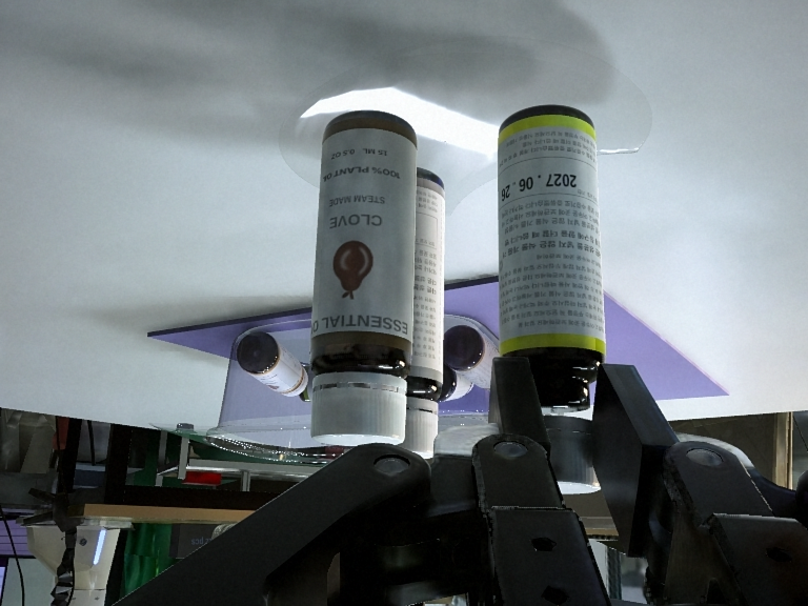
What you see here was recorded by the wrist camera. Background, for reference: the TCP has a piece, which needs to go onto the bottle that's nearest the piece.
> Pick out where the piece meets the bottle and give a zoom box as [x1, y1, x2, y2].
[470, 340, 640, 510]
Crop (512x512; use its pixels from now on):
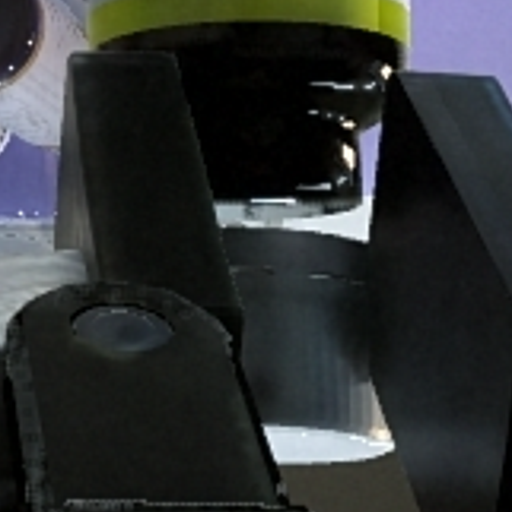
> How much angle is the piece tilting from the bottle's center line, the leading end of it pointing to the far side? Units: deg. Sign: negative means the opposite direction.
3
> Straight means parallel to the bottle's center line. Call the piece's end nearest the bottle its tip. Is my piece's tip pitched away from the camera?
Yes.
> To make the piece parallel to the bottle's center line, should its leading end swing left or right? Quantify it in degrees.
Left, 1°
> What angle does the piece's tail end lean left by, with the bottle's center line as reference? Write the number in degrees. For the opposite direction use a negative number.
1
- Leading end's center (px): [245, 255]
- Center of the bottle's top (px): [251, 203]
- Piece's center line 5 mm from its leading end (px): [245, 323]
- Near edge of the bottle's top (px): [251, 185]
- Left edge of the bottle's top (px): [140, 204]
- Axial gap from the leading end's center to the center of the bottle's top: 3.8 mm
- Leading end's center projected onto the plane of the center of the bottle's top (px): [243, 204]
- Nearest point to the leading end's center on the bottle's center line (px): [253, 254]
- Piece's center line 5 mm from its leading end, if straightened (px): [246, 323]
